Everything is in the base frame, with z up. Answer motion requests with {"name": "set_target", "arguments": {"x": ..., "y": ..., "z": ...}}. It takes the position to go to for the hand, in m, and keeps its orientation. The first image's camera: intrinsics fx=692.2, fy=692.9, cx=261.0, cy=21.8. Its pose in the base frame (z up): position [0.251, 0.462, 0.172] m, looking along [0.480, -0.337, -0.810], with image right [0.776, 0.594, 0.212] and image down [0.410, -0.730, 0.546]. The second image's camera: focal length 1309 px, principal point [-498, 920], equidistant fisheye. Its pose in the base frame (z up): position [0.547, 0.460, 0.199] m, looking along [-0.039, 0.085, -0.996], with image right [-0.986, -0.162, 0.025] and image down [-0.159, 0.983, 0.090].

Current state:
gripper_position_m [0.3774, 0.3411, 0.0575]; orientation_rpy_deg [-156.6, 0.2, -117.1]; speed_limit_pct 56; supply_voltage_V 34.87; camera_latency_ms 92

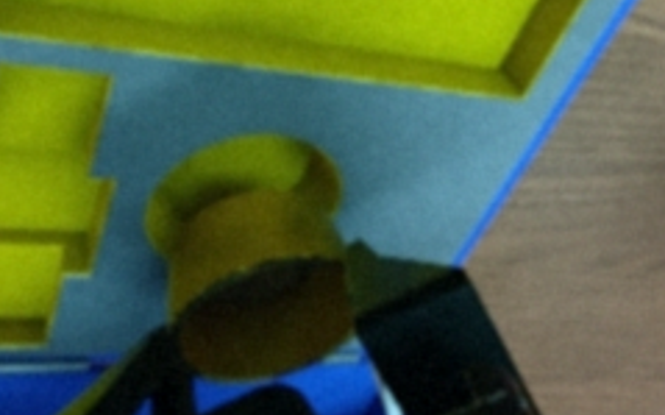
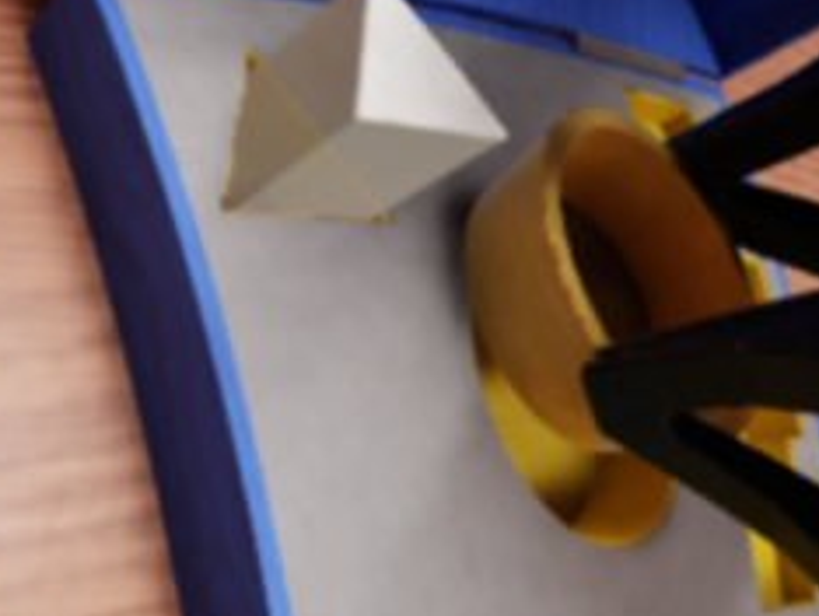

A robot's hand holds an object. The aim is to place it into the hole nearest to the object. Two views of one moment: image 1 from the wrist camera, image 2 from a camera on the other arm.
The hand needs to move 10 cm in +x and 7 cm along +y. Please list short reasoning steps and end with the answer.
Now at [0.3774, 0.3411, 0.0575]
Move by [0.1000, 0.0700, 0.0000]
x: 0.3774 + 0.1000 = 0.4774
y: 0.3411 + 0.0700 = 0.4111
z: 0.0575 + 0.0000 = 0.0575
So: {"name": "set_target", "arguments": {"x": 0.4774, "y": 0.4111, "z": 0.0575}}
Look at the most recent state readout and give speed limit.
56%
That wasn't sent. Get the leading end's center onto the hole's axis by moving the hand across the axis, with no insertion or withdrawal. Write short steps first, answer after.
Now at [0.3774, 0.3411, 0.0575]
Move by [-0.0084, 0.0094, 0.0000]
x: 0.3774 - 0.0084 = 0.3690
y: 0.3411 + 0.0094 = 0.3505
z: 0.0575 + 0.0000 = 0.0575
So: {"name": "set_target", "arguments": {"x": 0.3690, "y": 0.3505, "z": 0.0575}}
